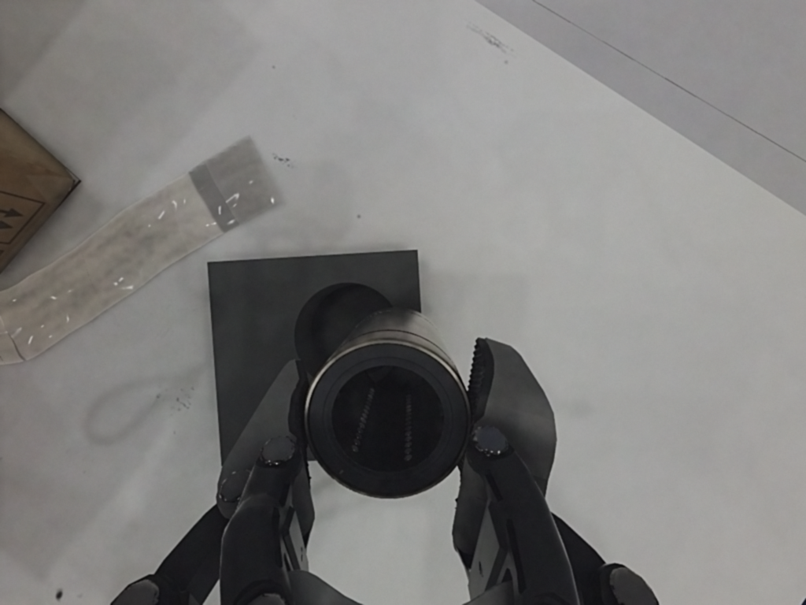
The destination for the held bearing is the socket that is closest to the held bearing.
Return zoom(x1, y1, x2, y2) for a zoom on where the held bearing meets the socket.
zoom(260, 230, 560, 530)
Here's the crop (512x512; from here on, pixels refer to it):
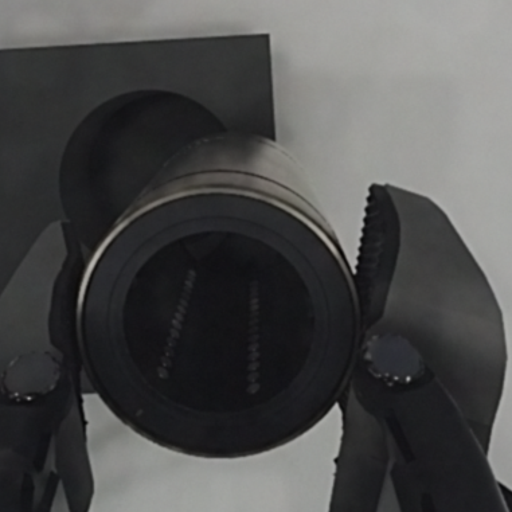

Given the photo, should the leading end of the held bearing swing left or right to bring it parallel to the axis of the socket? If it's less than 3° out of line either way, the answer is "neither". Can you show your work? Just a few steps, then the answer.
Leading end at (233, 215)
50 mm back along its center line: (224, 282)
If it were straight, that would be at (229, 259)
The difference has a component of 5.1 px left
At about 4.7 px/mm, that's 5.1 / 4.7 = 1.1 mm
Its back end leans asin(1.1 / 50) = 1° that way, so its leading end points right
=> neither

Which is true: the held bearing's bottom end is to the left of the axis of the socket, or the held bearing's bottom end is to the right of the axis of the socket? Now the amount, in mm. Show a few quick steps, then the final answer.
Leading end at (233, 215), socket at (151, 181)
Gap along the axis ≈ 3.5 mm
Pushed straight in, it lands at (233, 213)
Its miss has a component of 82.7 px right
Scale that way ≈ 3.24 px/mm
Offset = 82.7 / 3.24 = 25.5 mm
=> 25.5 mm right

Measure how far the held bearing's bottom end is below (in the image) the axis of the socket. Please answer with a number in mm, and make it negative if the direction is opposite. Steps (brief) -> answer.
Leading end at (233, 215), socket at (151, 181)
Gap along the axis ≈ 3.5 mm
Pushed straight in, it lands at (233, 213)
Its miss has a component of 32.0 px toward the bottom of the picture
Scale that way ≈ 3.23 px/mm
Offset = 32.0 / 3.23 = 9.9 mm
=> +9.9

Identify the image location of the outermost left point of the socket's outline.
(58, 181)

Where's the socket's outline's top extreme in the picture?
(150, 89)

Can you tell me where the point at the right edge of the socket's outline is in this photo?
(243, 181)

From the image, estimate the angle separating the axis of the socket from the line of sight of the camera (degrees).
12
